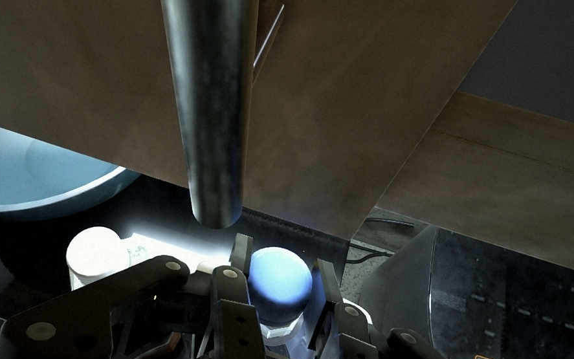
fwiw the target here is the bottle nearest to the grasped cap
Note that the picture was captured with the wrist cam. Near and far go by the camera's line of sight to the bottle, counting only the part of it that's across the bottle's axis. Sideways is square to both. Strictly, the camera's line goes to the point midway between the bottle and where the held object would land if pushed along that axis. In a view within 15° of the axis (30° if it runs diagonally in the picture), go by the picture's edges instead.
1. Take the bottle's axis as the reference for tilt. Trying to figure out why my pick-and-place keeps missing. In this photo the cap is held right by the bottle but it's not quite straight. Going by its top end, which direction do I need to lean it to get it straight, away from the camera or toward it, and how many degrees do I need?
Toward the camera, 16°
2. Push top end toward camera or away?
toward
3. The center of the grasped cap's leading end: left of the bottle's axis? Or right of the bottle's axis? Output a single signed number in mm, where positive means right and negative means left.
-4
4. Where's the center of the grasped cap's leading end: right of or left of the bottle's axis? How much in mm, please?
Left, 4 mm
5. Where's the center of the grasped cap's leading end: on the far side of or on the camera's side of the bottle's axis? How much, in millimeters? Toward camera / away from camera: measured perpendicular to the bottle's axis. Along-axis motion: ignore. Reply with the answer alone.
0 mm
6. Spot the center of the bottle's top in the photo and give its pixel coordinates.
[275, 303]
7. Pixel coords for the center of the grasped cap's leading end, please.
[271, 292]
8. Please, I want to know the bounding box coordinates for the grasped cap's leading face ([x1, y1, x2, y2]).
[236, 260, 305, 327]
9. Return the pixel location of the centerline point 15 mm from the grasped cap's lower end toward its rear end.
[280, 274]
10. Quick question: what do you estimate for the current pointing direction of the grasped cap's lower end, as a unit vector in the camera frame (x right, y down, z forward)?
[-0.23, 0.71, 0.67]
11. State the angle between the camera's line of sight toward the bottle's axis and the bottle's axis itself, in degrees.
16°
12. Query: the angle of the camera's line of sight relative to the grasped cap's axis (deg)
33°
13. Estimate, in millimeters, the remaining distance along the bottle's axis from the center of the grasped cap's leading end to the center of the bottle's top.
12 mm
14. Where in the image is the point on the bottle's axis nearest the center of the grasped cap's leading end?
[278, 296]
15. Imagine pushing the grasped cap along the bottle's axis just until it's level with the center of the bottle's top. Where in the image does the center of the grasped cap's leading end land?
[268, 299]
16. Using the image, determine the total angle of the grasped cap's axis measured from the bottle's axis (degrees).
16°
